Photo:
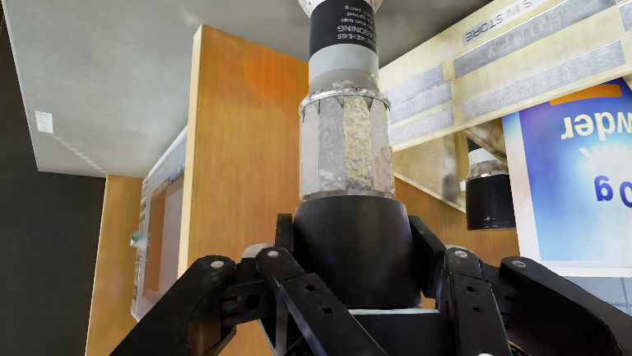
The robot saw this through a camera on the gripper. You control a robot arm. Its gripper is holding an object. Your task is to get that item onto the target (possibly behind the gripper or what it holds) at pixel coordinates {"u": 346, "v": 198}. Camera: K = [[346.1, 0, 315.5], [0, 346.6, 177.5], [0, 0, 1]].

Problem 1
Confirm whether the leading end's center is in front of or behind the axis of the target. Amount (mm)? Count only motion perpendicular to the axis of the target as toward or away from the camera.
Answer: Hard to tell from this view: somewhere between 26.0 mm in front and 12.0 mm in front. I'd look again from closer, or from another side.

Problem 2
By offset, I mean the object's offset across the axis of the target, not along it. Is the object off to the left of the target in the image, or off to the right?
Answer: It's off to the right.

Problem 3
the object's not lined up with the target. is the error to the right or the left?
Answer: to the right

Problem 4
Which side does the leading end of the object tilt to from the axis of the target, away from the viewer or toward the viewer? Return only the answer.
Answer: Away

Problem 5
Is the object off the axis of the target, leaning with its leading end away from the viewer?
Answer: Yes
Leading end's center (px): (349, 207)
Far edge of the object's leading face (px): (349, 217)
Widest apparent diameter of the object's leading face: 110 px
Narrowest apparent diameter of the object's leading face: 23 px
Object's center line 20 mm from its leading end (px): (351, 251)
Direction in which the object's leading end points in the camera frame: [-0.01, -0.96, 0.29]
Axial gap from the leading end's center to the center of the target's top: 7.6 mm
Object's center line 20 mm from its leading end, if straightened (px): (351, 251)
